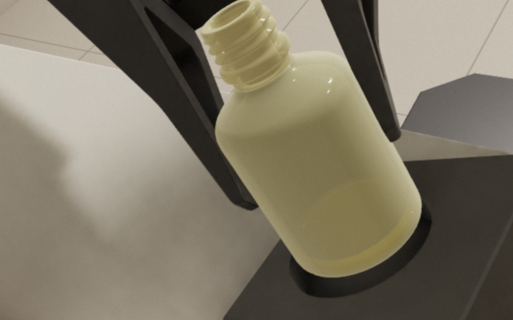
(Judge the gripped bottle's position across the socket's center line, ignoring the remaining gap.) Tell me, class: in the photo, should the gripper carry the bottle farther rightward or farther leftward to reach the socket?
It should carry it farther leftward.
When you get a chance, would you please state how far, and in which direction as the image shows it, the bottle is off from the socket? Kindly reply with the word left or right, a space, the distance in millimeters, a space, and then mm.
right 2 mm
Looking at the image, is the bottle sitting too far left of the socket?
No
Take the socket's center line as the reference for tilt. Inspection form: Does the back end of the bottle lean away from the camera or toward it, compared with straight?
The back end leans 2° toward the camera.
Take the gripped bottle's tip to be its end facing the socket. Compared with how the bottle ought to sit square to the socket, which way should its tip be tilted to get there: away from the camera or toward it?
Toward it
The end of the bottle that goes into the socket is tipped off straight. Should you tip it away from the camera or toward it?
toward
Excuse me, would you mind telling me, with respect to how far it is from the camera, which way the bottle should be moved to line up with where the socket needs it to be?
Nearer the camera
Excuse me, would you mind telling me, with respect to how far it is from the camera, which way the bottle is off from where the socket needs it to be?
Too far from the camera
